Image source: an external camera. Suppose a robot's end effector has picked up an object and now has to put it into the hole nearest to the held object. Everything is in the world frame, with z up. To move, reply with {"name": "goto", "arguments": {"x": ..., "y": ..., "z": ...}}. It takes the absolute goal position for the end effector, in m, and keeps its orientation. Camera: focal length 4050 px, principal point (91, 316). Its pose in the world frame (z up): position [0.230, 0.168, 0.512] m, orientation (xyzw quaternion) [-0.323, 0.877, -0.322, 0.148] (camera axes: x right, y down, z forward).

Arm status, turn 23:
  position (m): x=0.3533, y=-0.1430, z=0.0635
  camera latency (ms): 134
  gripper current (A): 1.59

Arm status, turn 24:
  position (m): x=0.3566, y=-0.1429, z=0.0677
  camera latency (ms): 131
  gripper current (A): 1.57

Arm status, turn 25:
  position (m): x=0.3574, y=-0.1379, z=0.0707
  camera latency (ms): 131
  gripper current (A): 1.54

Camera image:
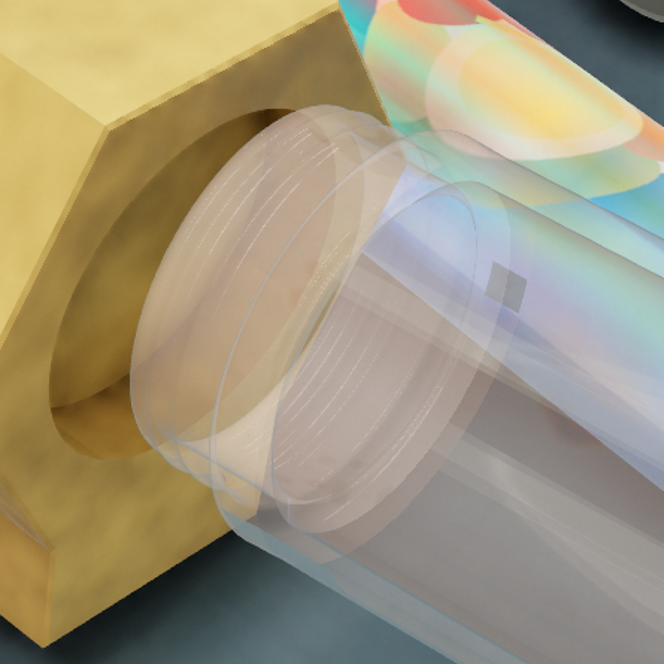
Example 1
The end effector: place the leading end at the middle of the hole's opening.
{"name": "goto", "arguments": {"x": 0.3621, "y": -0.1306, "z": 0.0723}}
